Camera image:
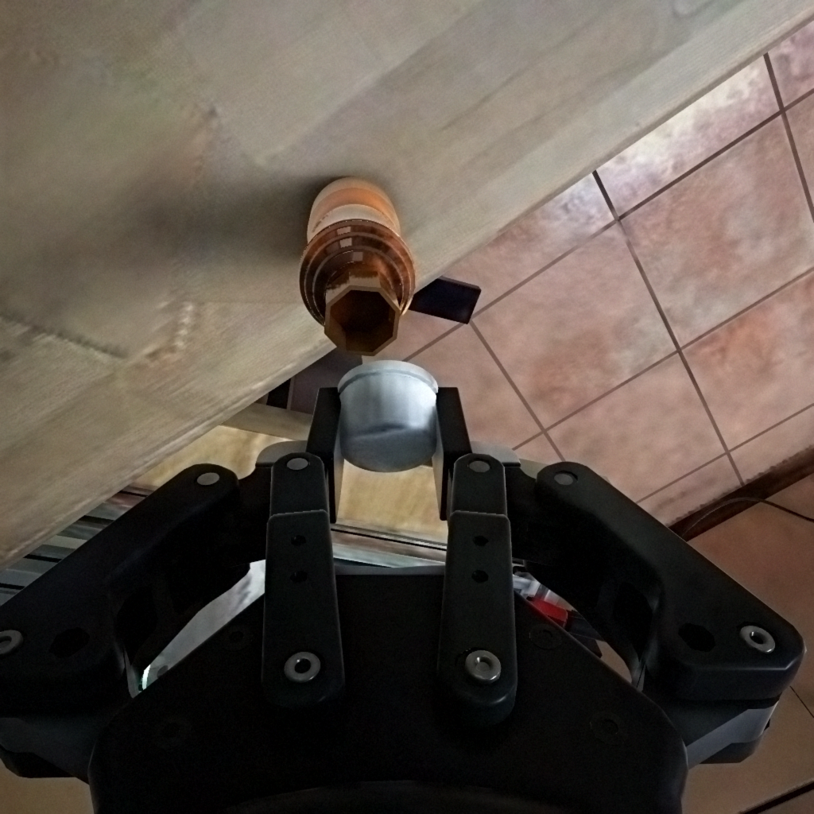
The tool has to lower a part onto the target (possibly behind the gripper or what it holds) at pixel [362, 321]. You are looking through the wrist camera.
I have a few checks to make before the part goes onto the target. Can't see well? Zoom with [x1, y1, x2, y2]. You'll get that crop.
[230, 210, 500, 480]
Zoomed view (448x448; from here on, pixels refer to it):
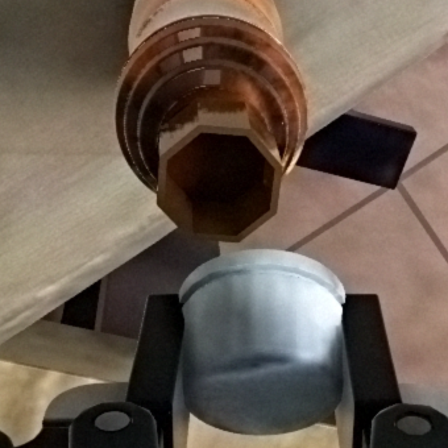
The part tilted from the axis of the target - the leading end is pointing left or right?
right
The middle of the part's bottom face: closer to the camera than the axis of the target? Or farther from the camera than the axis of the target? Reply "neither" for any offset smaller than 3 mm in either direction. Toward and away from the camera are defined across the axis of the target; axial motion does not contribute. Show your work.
Leading end at [262, 301], target at [219, 185]
Gap along the axis ≈ 18.7 mm
Pushed straight on, it lands at [254, 255]
Its miss has a component of 74.9 px farther from the camera
Scale that way ≈ 4.87 px/mm
Offset = 74.9 / 4.87 = 15.4 mm
Final answer: farther
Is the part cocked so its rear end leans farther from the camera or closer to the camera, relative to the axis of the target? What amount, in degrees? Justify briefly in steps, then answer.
If it were straight, the part would be seen about 28° from end-on
It's seen about 53° from end-on
Its rear end leans 53 - 28 = 25° farther from the camera, so its leading end points closer to the camera
Final answer: 25 degrees farther
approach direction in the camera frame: [-0.11, -0.49, 0.87]
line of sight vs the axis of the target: 22 degrees
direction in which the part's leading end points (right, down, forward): [-0.02, -0.81, 0.58]
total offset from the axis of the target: 16.0 mm
